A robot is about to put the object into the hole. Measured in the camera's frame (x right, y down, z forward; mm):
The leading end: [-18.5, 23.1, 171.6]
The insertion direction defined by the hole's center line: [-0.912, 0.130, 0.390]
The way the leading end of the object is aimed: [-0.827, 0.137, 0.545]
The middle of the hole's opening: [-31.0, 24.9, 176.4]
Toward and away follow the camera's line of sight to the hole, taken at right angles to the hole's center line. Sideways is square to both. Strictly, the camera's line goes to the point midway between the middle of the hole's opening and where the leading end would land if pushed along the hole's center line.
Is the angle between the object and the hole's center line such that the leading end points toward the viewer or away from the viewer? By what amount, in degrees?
10 deg away
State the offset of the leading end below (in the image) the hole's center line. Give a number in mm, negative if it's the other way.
0.0
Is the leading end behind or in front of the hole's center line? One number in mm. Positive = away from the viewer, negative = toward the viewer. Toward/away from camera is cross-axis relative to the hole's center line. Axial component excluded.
0.5
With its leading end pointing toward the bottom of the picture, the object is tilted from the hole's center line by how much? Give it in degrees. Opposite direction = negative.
0
